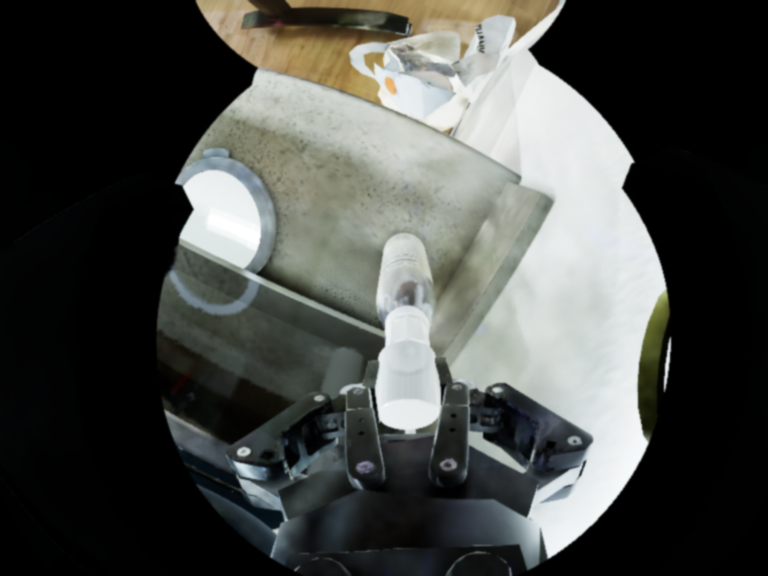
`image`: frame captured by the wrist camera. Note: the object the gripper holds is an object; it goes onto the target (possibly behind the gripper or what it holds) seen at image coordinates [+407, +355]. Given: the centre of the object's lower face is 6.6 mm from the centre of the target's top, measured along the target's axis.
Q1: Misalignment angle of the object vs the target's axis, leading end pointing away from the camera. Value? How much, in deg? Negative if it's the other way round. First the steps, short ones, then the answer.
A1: If it were straight, the object would be seen about 39° from end-on
It's seen about 49° from end-on
Its tail end leans 49 - 39 = 10° farther from the camera, so its leading end points closer to the camera
So: -10
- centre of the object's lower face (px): (407, 360)
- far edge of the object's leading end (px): (407, 377)
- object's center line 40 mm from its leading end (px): (408, 414)
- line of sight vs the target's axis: 38 degrees
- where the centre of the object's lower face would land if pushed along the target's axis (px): (406, 353)
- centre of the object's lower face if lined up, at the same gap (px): (407, 362)
